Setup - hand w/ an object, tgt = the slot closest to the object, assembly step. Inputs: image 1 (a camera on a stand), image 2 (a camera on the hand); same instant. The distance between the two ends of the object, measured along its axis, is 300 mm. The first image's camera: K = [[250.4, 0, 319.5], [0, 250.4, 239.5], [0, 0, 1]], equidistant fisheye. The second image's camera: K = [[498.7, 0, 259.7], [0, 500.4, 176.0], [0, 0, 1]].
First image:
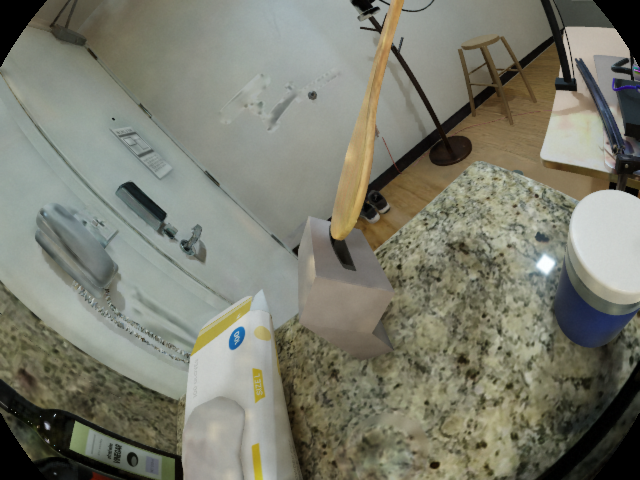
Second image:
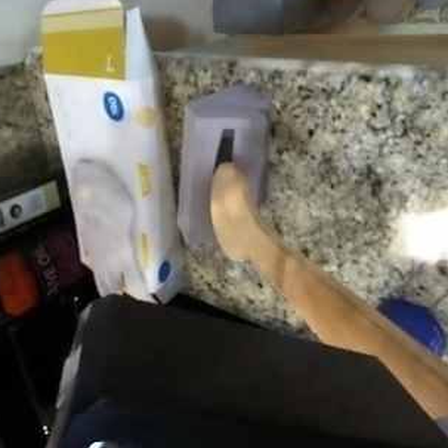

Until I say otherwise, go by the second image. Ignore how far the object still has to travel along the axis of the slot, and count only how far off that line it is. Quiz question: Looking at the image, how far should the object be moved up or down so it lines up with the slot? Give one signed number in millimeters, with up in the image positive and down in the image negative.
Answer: +9 mm
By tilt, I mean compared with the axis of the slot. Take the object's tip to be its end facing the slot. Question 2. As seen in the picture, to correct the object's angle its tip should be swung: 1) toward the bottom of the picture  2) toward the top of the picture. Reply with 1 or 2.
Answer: 2
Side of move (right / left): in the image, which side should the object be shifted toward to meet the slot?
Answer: Right
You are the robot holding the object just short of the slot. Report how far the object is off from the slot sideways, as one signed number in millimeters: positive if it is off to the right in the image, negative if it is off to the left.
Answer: -9 mm
